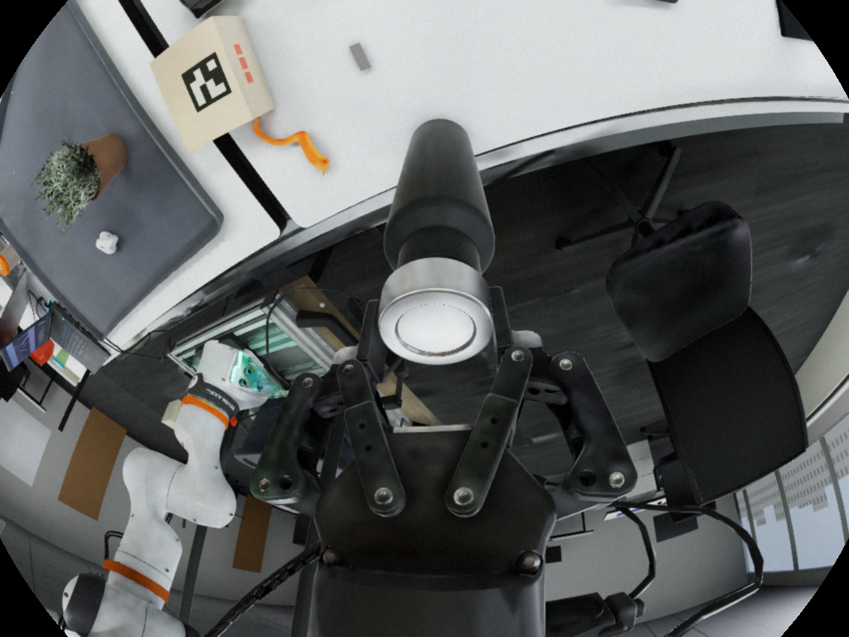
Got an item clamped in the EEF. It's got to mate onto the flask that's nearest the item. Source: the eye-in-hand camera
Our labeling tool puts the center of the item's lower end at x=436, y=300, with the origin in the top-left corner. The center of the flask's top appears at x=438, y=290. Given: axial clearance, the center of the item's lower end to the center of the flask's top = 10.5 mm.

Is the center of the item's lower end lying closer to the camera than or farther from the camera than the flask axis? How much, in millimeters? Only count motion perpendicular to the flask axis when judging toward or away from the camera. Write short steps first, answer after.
Leading end at x=436, y=300, flask at x=438, y=290
Gap along the axis ≈ 10.5 mm
Pushed straight on, it lands at x=436, y=286
Its miss has a component of 3.2 px closer to the camera
Scale that way ≈ 1.37 px/mm
Offset = 3.2 / 1.37 = 2.3 mm
Answer: 2.3 mm closer

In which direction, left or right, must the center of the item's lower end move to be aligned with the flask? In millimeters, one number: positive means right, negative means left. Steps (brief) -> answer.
Leading end at x=436, y=300, flask at x=438, y=290
Gap along the axis ≈ 10.5 mm
Pushed straight on, it lands at x=436, y=286
Its miss has a component of 2.0 px left
Scale that way ≈ 1.84 px/mm
Offset = 2.0 / 1.84 = 1.1 mm
Answer: 1.1
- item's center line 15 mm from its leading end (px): x=435, y=322
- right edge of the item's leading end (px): x=490, y=301
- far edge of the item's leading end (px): x=435, y=335
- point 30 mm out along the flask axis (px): x=437, y=332
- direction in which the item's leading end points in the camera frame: [0.03, -0.74, 0.67]
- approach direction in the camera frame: [0.04, -0.73, 0.68]
